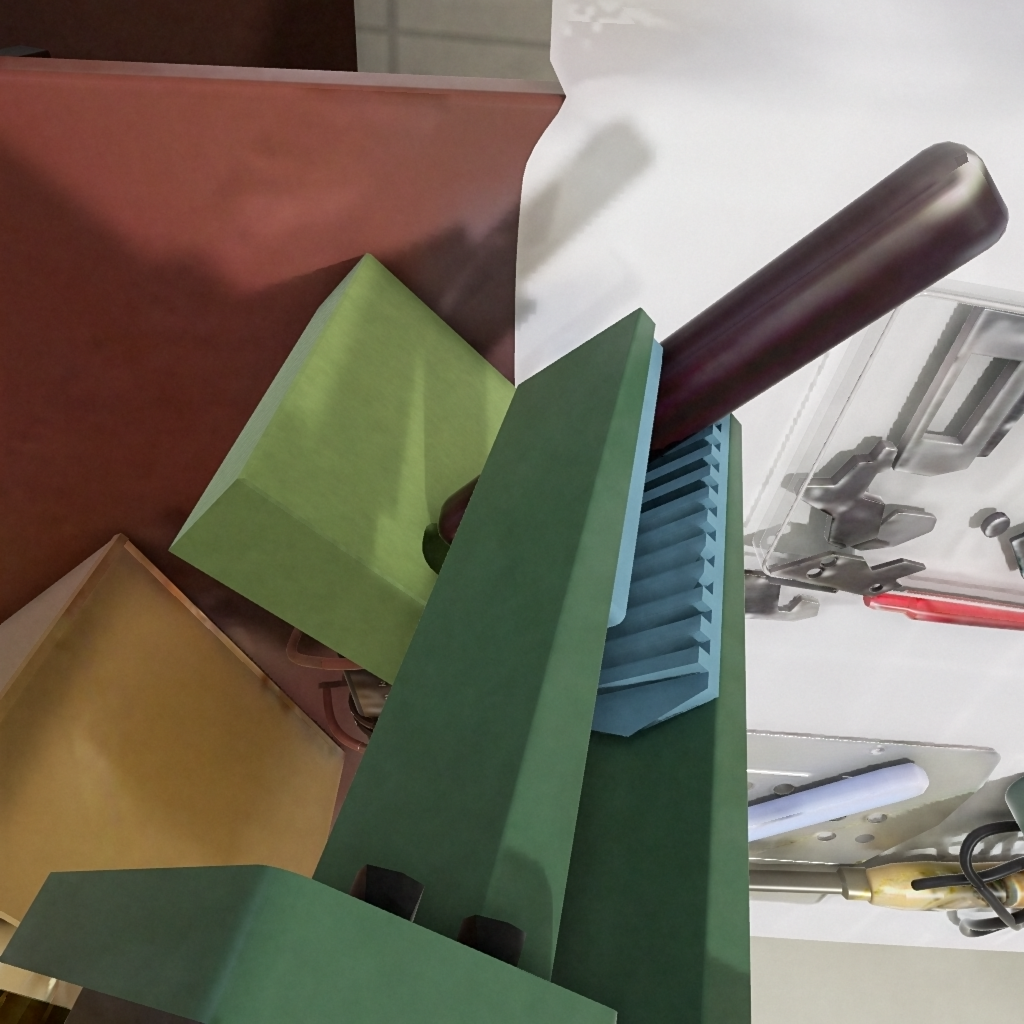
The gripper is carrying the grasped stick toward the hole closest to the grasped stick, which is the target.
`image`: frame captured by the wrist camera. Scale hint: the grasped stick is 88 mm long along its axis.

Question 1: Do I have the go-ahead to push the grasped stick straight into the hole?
Not yet. Swing the grasped stick's tail end 2.4° up in the image, pivoting on its leading end. Move the grasped stick 2.5 mm down in the image and 3.6 mm towards the camera. Then guide it straight in.
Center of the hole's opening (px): (454, 560)
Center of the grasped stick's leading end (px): (457, 539)
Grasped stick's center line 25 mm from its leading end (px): (567, 464)
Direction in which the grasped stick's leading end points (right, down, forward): [-0.73, 0.49, 0.48]
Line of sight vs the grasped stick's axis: 56.4°
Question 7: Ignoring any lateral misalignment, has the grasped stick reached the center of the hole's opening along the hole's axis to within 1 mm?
Yes
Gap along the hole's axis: 0.6 mm
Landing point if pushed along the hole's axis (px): (455, 541)
